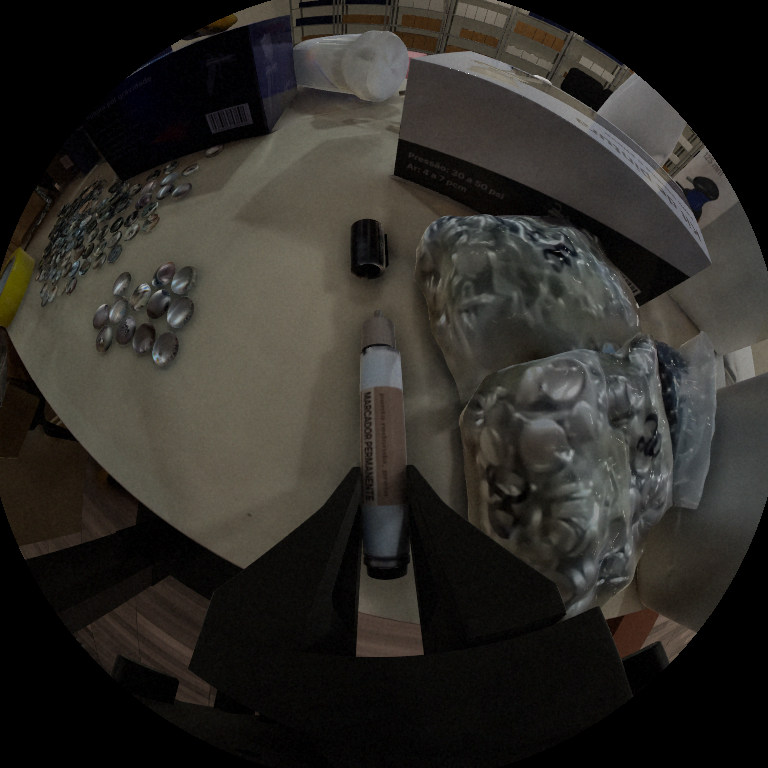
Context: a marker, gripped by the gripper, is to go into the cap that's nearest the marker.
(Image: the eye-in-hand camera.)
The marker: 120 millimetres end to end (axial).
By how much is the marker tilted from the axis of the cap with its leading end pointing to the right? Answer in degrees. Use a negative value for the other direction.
0
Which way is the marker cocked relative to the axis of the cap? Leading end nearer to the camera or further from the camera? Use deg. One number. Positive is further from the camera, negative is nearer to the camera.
10
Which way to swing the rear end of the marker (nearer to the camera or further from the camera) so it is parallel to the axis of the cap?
Further
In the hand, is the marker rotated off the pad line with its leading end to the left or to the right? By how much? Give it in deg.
0°
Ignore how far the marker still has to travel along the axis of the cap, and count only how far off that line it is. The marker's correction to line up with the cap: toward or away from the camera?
Away
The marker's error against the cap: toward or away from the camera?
Toward
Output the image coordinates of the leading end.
[377, 310]
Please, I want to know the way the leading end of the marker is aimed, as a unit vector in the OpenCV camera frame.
[-0.03, -0.94, 0.35]
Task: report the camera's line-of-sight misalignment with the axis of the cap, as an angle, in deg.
56°
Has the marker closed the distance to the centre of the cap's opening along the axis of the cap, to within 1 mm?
No
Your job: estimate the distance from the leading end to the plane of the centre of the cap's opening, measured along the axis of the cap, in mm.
26.2 mm
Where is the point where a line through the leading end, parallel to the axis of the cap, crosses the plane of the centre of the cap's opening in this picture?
[376, 267]
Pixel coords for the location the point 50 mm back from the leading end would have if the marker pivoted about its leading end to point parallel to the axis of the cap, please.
[381, 411]
